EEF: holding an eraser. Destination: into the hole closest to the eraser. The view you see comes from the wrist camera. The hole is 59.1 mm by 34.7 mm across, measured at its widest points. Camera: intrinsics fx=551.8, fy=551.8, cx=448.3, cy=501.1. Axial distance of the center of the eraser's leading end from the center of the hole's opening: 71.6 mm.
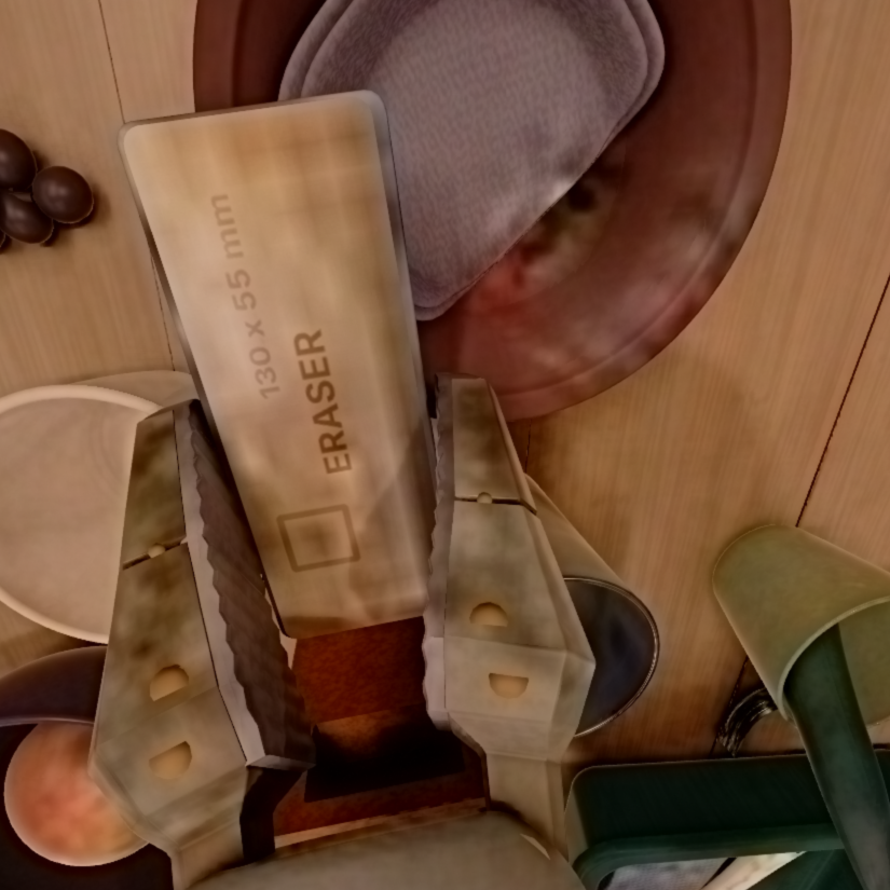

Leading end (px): (374, 598)
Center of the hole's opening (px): (384, 746)
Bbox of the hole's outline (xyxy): [303, 696, 465, 803]
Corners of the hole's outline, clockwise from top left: (313, 724), (453, 696), (465, 771), (303, 803)
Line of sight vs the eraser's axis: 58 deg
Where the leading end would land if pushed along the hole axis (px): (413, 742)

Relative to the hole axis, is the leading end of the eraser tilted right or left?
Left

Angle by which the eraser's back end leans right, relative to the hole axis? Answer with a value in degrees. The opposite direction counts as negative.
2

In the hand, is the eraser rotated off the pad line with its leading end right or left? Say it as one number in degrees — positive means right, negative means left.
1

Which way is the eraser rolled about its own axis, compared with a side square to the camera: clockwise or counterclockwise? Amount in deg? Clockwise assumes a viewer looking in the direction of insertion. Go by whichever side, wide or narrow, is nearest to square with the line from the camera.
Clockwise, 7 deg

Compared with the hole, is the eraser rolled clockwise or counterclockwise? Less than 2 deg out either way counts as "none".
none

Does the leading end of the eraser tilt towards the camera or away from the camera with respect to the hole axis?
Towards

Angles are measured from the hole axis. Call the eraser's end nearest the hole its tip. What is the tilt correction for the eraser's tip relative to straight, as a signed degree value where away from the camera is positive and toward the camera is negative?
+5°

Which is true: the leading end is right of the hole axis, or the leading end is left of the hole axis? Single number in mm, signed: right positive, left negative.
11.2

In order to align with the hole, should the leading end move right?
No
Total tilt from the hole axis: 5 deg
